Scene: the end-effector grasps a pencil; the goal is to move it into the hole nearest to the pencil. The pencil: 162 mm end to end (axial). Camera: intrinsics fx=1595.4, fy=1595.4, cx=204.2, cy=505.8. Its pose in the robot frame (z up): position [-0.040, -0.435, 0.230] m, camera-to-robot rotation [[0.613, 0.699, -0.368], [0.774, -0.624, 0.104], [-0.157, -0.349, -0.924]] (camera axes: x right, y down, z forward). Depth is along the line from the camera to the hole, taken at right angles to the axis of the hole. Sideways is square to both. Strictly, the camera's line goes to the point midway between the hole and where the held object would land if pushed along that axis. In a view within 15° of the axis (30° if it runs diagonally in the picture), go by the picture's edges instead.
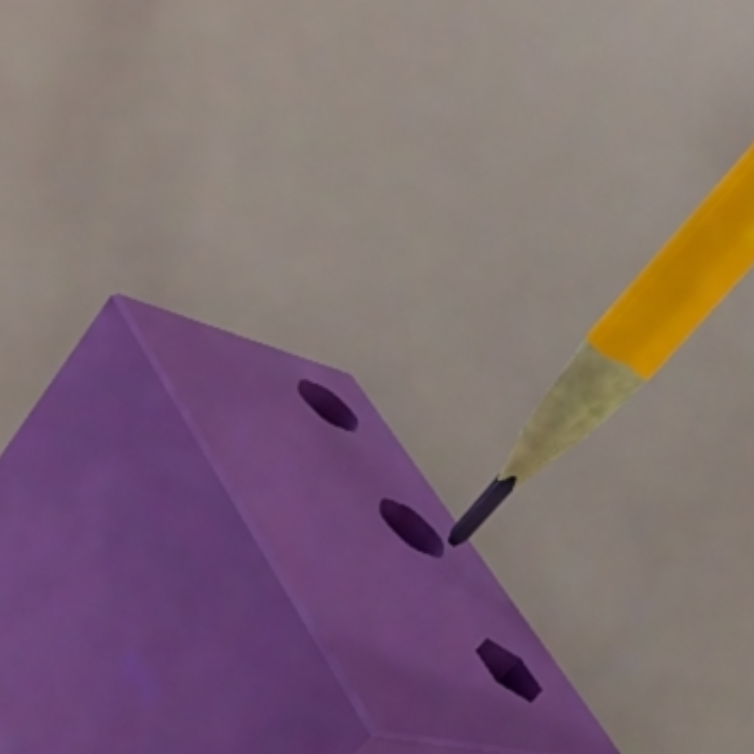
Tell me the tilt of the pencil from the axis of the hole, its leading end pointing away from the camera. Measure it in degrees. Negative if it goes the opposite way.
0

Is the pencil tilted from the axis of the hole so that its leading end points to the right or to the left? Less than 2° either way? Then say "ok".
ok

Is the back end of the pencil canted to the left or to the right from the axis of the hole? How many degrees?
0°

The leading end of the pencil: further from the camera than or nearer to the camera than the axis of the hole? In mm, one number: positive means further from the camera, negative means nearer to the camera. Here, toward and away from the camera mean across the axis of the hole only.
-3.1

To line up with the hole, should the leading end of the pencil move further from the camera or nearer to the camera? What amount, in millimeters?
3.1 mm further

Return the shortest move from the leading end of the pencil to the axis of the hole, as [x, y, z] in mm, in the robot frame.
[-4.9, 1.0, -1.5]

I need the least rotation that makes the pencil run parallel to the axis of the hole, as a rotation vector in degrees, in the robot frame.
[0, 0, 0]

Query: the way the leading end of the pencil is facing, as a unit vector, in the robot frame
[0.00, -0.83, -0.56]
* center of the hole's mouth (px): (411, 527)
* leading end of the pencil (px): (451, 543)
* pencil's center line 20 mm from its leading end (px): (576, 402)
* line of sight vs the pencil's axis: 69°
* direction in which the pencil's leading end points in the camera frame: [-0.56, 0.71, 0.43]
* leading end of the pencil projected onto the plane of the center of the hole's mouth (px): (435, 561)
